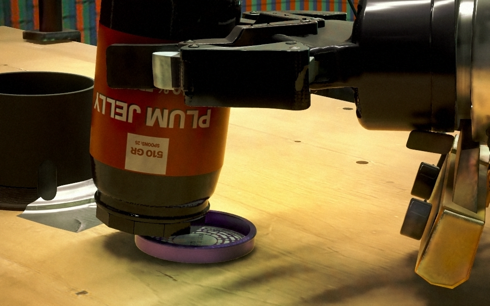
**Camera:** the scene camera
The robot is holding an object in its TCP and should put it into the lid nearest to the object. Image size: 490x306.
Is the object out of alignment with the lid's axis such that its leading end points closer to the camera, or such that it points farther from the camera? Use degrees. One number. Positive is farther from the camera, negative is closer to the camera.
1
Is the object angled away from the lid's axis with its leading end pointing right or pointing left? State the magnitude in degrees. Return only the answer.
5° left
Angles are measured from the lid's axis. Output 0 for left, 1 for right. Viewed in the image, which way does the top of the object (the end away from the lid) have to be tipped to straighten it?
0
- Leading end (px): (150, 217)
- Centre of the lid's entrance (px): (195, 227)
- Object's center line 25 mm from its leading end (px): (155, 173)
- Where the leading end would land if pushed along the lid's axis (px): (150, 227)
